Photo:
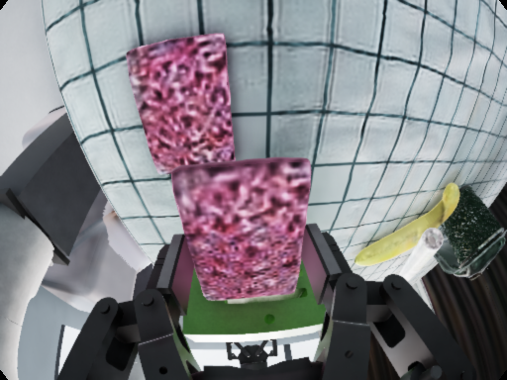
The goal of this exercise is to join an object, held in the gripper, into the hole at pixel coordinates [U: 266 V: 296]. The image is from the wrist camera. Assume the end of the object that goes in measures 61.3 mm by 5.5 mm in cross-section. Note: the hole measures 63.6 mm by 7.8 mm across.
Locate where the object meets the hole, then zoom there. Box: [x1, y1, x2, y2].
[120, 120, 380, 380]
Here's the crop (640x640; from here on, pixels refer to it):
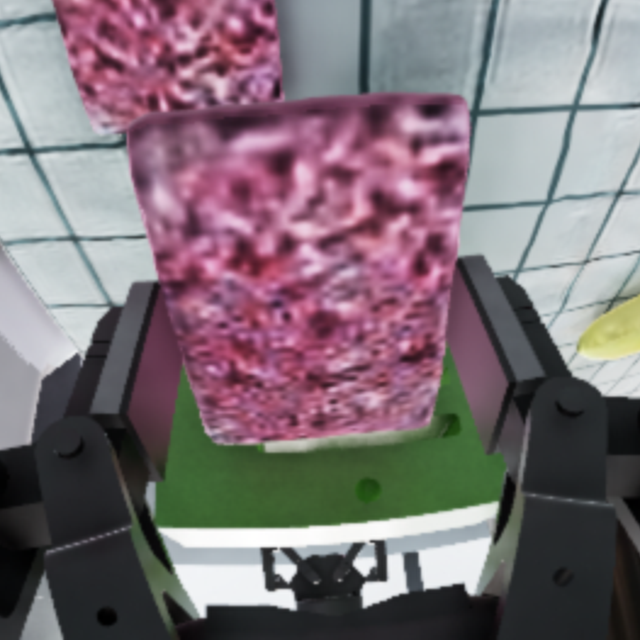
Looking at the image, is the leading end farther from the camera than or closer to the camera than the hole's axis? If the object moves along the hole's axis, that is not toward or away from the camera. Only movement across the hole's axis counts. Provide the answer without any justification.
Closer
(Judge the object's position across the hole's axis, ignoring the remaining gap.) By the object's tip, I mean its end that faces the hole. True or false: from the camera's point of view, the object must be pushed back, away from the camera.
True
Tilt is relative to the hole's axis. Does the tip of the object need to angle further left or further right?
Further left
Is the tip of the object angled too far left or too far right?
Too far right
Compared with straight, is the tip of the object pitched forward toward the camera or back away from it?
The tip is pitched forward toward the camera.
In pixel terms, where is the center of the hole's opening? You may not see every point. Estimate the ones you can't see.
[361, 435]
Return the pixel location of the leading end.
[321, 434]
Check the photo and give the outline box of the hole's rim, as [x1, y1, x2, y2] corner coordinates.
[257, 414, 460, 452]
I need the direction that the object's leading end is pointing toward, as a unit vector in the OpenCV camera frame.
[0.03, 0.89, 0.46]
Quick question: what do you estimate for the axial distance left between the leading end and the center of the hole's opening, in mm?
17
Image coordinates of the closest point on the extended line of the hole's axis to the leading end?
[366, 416]
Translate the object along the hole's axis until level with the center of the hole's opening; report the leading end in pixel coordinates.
[319, 451]
